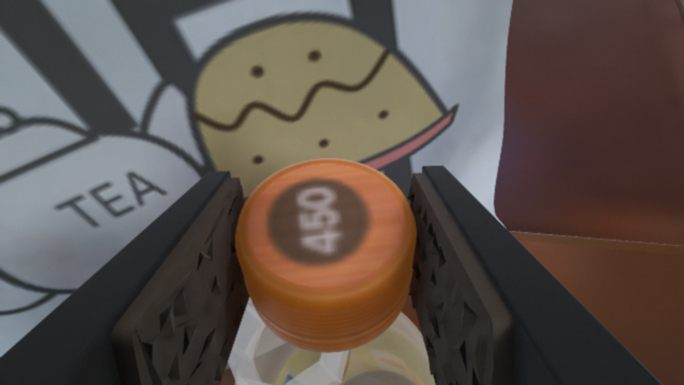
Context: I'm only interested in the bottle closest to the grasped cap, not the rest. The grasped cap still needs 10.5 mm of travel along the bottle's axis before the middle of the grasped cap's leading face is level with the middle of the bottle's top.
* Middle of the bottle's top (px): (278, 329)
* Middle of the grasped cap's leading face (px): (329, 274)
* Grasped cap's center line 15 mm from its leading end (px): (326, 231)
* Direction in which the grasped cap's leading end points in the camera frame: [0.02, 0.64, 0.76]
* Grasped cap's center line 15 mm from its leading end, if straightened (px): (309, 235)
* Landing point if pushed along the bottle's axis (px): (341, 295)

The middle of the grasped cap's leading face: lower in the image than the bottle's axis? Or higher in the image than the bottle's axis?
Higher

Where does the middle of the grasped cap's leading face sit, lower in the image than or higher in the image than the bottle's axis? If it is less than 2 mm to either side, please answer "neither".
Higher

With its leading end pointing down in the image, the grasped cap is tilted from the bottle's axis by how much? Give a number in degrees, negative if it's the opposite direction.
+3

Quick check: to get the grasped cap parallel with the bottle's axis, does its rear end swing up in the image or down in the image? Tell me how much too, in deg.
Down, 3 deg
